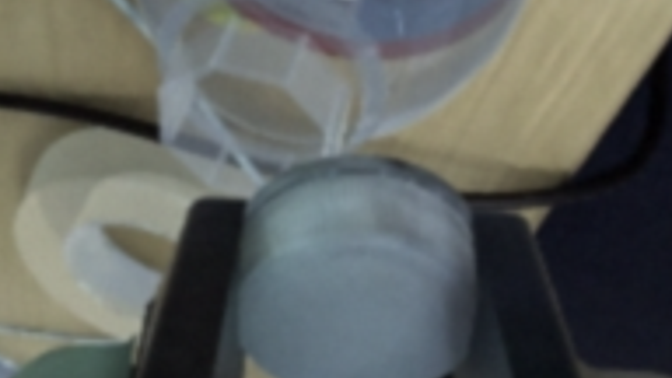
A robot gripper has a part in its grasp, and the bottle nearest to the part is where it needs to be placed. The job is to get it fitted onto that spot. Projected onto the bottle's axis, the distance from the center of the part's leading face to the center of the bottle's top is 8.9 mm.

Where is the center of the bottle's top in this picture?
(245, 137)
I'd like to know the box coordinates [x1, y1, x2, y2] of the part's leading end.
[235, 152, 478, 329]
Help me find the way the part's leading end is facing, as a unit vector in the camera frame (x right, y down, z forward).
[0.00, -0.67, 0.74]
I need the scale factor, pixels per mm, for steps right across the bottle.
8.2
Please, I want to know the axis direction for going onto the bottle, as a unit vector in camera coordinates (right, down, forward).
[0.22, -0.74, 0.64]
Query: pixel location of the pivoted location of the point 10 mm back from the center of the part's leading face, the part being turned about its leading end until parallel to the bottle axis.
(337, 316)
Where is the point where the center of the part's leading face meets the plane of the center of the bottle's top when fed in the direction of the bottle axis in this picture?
(371, 194)
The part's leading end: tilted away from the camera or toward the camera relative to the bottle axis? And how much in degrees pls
10° away
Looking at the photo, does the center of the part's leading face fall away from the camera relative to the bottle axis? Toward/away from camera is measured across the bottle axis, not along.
yes
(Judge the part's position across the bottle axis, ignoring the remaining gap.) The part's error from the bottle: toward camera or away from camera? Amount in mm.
Away from camera, 2.3 mm.
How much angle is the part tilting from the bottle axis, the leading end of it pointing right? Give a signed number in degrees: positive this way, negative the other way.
-10
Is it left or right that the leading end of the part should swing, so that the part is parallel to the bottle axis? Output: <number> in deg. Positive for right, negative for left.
10
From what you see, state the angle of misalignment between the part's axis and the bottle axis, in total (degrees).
14
